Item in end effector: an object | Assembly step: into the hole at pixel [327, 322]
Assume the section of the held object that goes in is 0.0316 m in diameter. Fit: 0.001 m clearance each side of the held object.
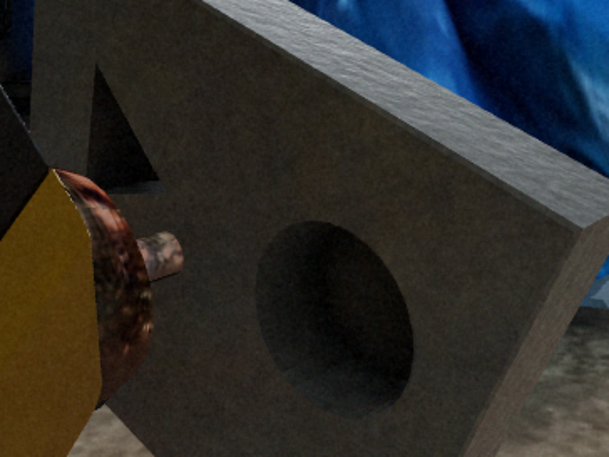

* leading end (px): (169, 253)
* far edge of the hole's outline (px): (264, 341)
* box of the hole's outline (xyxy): [255, 221, 413, 418]
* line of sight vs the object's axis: 57.4 degrees
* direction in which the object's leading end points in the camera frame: [0.62, -0.27, 0.73]
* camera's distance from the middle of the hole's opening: 11.6 cm
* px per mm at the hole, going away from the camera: 4.3
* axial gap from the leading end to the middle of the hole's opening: 16.8 mm
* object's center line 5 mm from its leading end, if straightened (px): (140, 261)
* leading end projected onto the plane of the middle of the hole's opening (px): (251, 228)
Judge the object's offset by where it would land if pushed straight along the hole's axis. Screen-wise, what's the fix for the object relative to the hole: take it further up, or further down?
Take it further down on the screen.
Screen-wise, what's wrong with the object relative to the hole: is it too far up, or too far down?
It's too far up on the screen.
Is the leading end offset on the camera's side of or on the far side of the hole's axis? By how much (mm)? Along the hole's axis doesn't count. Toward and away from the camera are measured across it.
far side, 9.2 mm
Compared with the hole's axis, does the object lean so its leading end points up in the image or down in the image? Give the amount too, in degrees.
down, 0.2 degrees
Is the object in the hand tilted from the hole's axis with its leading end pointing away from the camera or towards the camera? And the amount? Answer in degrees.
towards, 0.7 degrees
